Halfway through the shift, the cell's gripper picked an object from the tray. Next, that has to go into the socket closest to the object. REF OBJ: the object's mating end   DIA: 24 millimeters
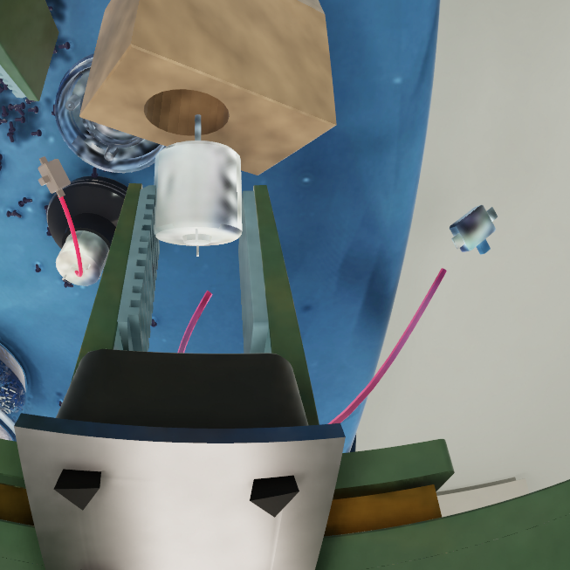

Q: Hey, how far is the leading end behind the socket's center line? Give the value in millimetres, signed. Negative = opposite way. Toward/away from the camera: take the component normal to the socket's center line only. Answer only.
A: -8.2
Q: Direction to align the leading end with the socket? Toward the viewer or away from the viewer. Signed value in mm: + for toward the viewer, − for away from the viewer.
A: -8.2
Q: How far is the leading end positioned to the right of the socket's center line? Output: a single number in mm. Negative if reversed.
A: 3.6
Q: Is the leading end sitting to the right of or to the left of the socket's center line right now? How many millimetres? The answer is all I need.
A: right, 3.6 mm
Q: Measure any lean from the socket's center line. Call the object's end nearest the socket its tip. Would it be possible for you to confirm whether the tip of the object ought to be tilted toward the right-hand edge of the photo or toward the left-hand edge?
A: It ought to be tilted toward the right-hand edge.
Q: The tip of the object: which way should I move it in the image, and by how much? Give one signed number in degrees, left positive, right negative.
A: -4°
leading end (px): (198,115)
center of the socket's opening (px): (186,114)
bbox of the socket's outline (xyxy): [143, 89, 229, 135]
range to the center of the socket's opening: 16.3 cm
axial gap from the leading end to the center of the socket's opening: 5.5 mm
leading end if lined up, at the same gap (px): (184,129)
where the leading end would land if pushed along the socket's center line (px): (199,100)
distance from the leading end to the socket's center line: 9.0 mm
